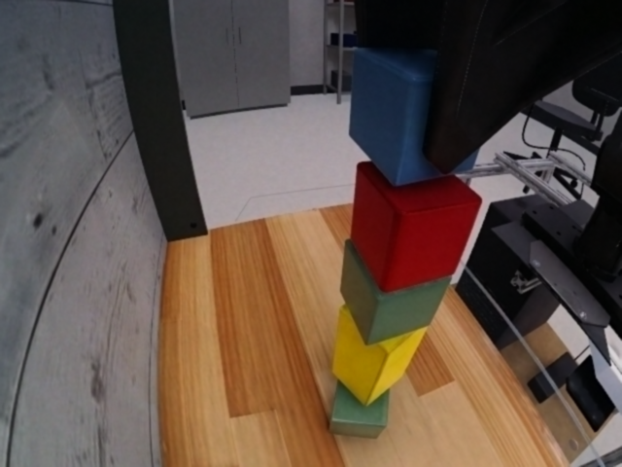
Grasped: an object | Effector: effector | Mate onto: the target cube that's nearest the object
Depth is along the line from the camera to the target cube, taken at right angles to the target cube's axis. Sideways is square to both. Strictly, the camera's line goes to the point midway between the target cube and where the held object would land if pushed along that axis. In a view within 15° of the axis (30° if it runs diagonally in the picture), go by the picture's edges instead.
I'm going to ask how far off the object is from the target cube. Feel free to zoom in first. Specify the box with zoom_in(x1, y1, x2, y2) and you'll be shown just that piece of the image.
zoom_in(250, 20, 510, 280)
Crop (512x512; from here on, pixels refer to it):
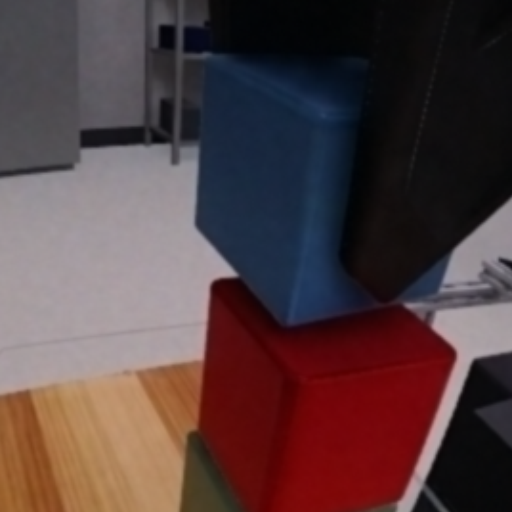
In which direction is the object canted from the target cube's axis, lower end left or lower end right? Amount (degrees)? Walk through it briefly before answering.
Lower end at [314, 260]
20 mm back along its center line: [337, 140]
If it were straight, that would be at [332, 134]
The difference has a component of 5.6 px right
At about 7.07 px/mm, that's 5.6 / 7.07 = 0.8 mm
Its rear end leans asin(0.8 / 20) = 2° that way, so its lower end points left
=> 2° left
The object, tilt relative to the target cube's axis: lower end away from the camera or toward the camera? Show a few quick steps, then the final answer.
If it were straight, the object would be seen about 68° from end-on
It's seen about 60° from end-on
Its rear end leans 68 - 60 = 8° toward the camera, so its lower end points away from the camera
=> Away
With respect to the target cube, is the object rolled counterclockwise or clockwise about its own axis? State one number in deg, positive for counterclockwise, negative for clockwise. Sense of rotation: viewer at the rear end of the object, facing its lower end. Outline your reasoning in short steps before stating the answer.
Across its lower end, its midline runs from [232, 273] to [384, 249]
Matched to the target cube, that would run from [229, 270] to [387, 252]
So it's rolled about 4° counterclockwise
=> +4
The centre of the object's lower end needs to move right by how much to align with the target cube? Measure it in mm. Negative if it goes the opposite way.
+4.2
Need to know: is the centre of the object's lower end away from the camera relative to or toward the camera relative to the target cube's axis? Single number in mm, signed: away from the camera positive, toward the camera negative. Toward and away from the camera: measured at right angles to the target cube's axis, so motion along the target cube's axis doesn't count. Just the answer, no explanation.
+7.7
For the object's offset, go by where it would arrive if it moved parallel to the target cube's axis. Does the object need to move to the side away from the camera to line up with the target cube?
No
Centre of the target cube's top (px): [332, 312]
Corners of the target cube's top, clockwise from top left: [203, 277], [356, 264], [467, 354], [295, 383]
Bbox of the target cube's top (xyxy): [203, 264, 467, 383]
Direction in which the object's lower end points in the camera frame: [0.01, 0.69, 0.73]
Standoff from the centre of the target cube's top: 4.5 mm
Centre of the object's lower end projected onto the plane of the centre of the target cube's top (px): [310, 285]
